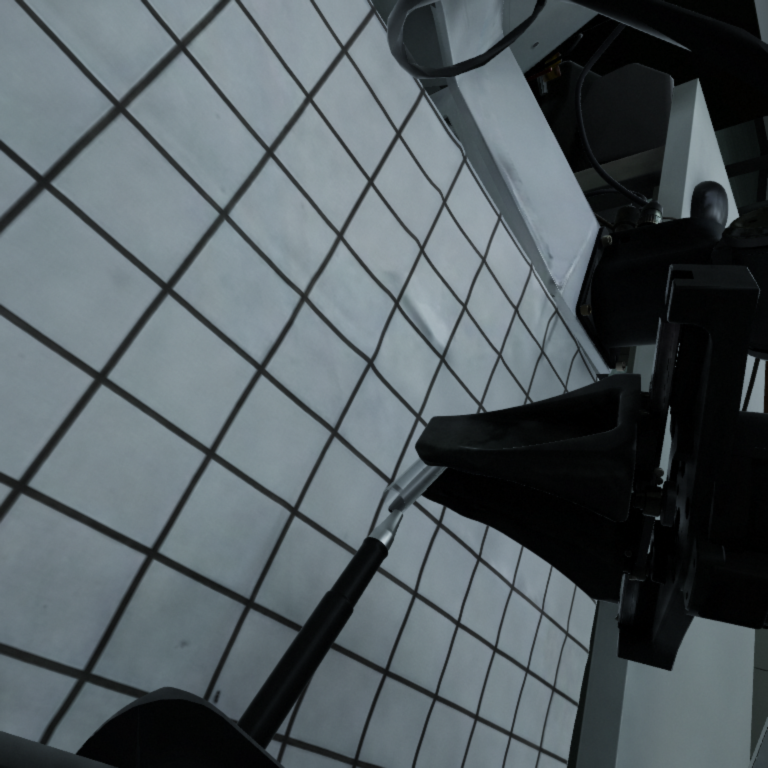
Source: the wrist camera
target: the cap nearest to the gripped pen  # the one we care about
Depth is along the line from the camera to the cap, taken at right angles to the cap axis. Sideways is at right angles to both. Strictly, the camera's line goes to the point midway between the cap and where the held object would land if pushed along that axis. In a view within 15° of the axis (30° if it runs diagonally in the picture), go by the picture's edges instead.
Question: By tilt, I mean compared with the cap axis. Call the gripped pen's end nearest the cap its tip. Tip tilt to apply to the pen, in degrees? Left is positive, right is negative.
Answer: -8.7°
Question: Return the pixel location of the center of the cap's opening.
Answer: [394, 501]
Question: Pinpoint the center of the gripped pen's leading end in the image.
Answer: [398, 512]
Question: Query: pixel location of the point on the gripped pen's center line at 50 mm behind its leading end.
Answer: [312, 642]
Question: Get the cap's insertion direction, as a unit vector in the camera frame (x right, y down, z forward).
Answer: [0.59, -0.43, 0.69]
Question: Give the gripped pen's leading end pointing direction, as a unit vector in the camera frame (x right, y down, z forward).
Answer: [0.47, -0.52, 0.71]
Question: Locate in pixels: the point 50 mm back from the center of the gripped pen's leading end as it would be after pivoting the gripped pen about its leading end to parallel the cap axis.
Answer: [291, 622]
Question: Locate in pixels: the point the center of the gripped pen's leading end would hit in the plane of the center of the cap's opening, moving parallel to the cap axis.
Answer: [404, 506]
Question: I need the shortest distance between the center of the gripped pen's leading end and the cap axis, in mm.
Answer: 4 mm
